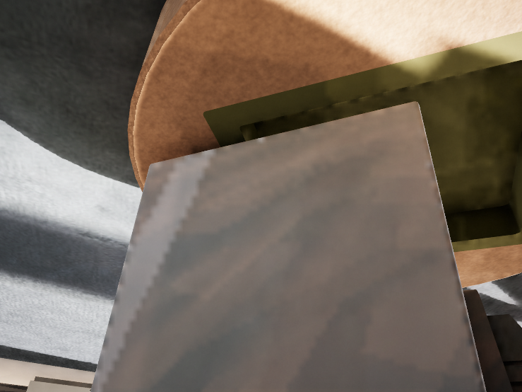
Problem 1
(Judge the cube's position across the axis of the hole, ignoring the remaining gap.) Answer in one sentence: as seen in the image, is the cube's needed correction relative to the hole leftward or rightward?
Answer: Its needed correction is rightward.
